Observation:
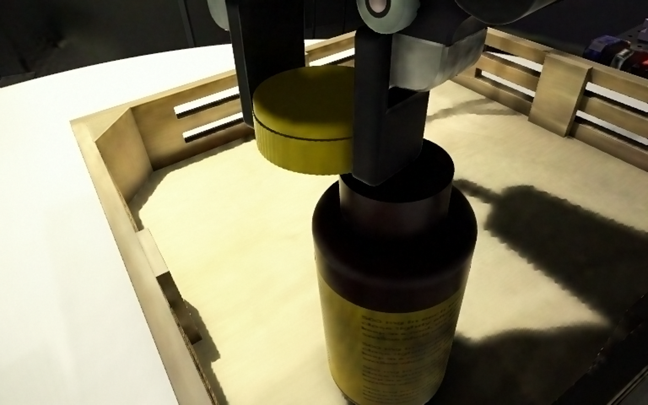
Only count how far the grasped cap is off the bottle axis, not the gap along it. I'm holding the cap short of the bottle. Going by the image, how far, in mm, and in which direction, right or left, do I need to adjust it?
19.5 mm, right

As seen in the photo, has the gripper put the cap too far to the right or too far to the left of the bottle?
It has put it too far to the left.

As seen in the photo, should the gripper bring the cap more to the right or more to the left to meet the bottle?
It should bring it more to the right.

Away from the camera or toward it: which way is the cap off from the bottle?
away

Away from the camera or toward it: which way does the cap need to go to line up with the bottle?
toward

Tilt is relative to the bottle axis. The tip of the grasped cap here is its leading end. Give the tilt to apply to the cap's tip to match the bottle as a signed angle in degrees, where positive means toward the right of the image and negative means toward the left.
+2°

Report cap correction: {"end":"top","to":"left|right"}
{"end":"top","to":"left"}

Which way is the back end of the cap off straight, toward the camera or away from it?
Away from the camera, by 4°.

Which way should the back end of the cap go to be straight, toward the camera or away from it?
Toward the camera, by 4°.
